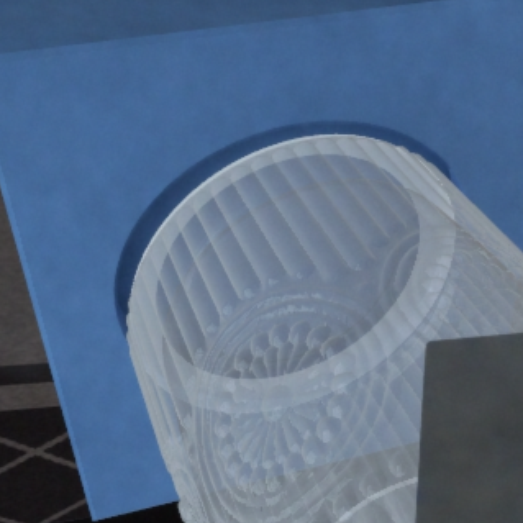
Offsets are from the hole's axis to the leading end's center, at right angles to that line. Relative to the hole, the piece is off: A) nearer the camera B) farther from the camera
A
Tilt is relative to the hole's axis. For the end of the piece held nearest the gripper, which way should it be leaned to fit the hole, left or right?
left
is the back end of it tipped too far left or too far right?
right
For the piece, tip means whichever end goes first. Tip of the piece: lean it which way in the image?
Right
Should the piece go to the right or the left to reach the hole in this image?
The right
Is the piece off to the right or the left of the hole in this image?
The left
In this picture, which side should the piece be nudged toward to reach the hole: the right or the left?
It should be nudged toward the right.
